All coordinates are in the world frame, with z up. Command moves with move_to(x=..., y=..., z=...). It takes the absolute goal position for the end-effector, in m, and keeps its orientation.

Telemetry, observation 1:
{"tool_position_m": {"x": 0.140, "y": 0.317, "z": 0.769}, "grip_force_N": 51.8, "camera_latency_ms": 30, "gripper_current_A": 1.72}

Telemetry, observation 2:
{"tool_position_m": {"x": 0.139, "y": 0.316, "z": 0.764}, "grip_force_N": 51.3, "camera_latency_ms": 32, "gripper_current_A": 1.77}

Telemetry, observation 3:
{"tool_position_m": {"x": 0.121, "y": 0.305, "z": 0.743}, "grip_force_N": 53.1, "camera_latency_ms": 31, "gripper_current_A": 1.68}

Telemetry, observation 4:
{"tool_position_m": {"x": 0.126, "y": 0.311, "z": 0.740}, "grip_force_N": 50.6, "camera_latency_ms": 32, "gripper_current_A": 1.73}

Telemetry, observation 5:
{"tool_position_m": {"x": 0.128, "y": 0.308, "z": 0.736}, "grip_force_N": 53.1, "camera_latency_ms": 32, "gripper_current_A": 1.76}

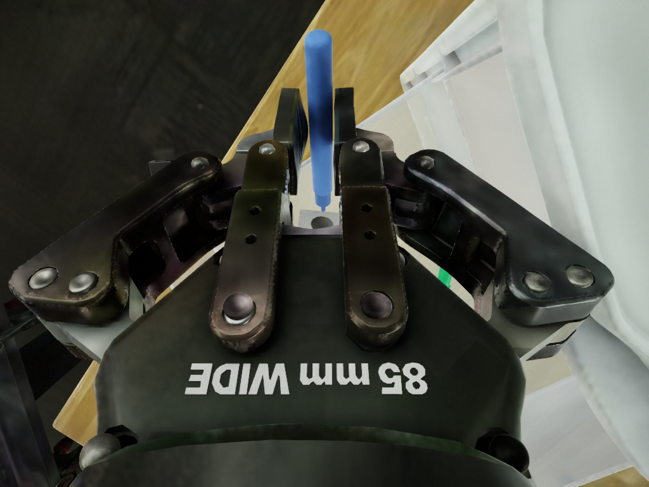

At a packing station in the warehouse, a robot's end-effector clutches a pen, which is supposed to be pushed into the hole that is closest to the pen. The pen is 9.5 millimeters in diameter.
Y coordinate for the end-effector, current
0.308 m

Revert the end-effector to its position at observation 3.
move_to(x=0.121, y=0.305, z=0.743)
